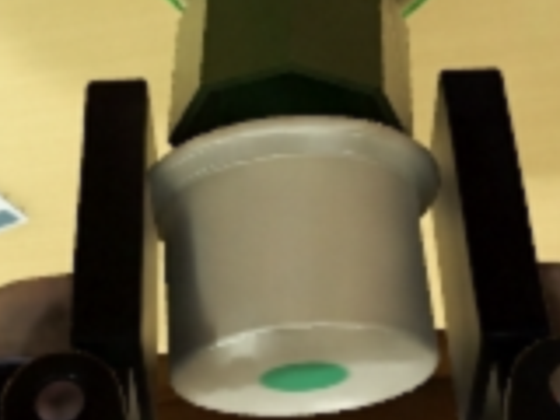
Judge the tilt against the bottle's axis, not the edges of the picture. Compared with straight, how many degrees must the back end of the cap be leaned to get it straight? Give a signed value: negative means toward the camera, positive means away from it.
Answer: -10.2°
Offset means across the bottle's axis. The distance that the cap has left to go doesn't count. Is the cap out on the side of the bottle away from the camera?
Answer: Yes
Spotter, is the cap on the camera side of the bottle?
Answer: No
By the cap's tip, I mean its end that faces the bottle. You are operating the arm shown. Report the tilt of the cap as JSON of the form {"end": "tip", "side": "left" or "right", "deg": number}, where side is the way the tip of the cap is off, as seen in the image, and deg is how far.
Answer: {"end": "tip", "side": "left", "deg": 6.3}
